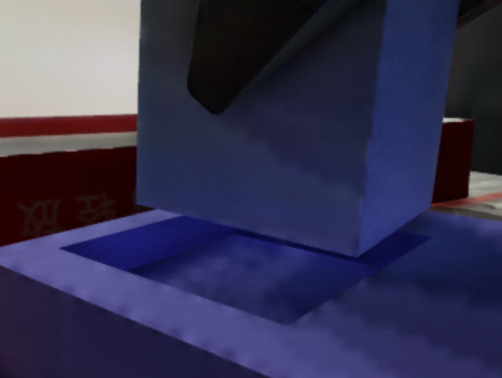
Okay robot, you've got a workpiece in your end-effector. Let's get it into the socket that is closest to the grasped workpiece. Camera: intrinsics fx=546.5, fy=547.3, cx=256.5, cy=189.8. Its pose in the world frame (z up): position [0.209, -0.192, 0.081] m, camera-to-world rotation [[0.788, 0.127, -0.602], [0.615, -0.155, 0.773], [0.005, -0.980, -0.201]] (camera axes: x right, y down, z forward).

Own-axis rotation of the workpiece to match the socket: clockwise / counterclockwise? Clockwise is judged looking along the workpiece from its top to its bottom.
clockwise
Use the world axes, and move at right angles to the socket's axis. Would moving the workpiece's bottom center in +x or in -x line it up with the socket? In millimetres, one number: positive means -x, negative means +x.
-4
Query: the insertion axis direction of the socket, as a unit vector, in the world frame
[0.00, 0.00, -1.00]
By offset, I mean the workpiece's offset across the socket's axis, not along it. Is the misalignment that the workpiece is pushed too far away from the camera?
Yes
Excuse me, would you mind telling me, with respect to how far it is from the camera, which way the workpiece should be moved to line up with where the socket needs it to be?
Nearer the camera
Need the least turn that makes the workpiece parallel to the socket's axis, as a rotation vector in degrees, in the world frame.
[2, -3, 0]
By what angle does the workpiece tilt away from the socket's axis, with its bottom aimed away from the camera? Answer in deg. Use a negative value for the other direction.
1
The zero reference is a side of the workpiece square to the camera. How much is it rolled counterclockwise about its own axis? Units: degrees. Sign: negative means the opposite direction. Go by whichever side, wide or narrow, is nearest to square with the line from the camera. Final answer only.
-27
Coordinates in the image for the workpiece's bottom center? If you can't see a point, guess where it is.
(292, 206)
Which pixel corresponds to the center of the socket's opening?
(252, 242)
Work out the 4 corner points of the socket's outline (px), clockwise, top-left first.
(56, 248), (235, 201), (433, 237), (286, 325)
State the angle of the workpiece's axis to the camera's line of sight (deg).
76 deg
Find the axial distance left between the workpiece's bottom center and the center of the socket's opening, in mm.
4 mm
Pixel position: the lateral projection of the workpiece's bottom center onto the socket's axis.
(252, 226)
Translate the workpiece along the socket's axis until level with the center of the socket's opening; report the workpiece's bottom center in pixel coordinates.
(292, 220)
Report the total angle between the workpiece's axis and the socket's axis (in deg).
4 deg
